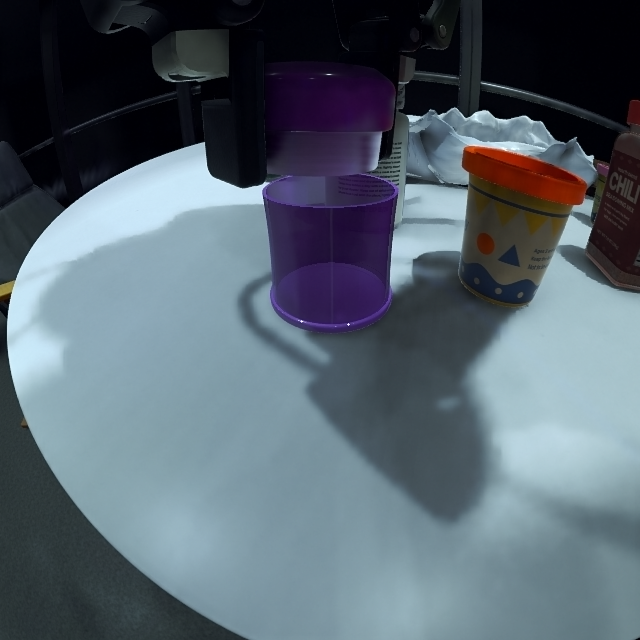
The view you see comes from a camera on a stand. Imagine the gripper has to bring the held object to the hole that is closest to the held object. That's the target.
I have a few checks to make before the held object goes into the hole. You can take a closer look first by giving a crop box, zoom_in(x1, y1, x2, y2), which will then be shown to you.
zoom_in(130, 20, 400, 290)
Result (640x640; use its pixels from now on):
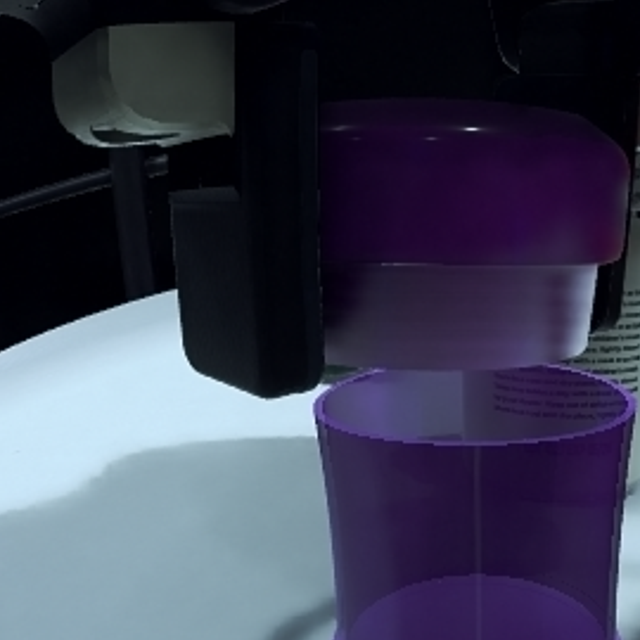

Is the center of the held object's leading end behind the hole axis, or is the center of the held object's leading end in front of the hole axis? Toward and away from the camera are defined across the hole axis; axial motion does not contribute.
In front

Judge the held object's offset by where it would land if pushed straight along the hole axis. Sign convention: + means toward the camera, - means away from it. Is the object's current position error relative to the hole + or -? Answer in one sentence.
The error is +.

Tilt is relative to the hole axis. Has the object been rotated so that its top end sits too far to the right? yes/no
yes

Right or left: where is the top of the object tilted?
right

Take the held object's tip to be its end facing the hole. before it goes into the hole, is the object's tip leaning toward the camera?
no

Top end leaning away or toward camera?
toward
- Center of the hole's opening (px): [474, 393]
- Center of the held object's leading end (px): [426, 329]
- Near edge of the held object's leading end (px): [421, 370]
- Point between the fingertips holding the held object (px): [422, 356]
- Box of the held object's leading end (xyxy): [266, 301, 587, 371]
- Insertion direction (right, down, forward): [0.02, 0.77, 0.63]
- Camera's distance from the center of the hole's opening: 10.5 cm
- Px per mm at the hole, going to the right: 7.4
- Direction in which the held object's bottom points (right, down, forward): [-0.03, 0.75, 0.66]
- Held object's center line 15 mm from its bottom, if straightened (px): [422, 213]
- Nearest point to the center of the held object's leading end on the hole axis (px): [473, 322]
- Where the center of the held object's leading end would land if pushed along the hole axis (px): [429, 404]
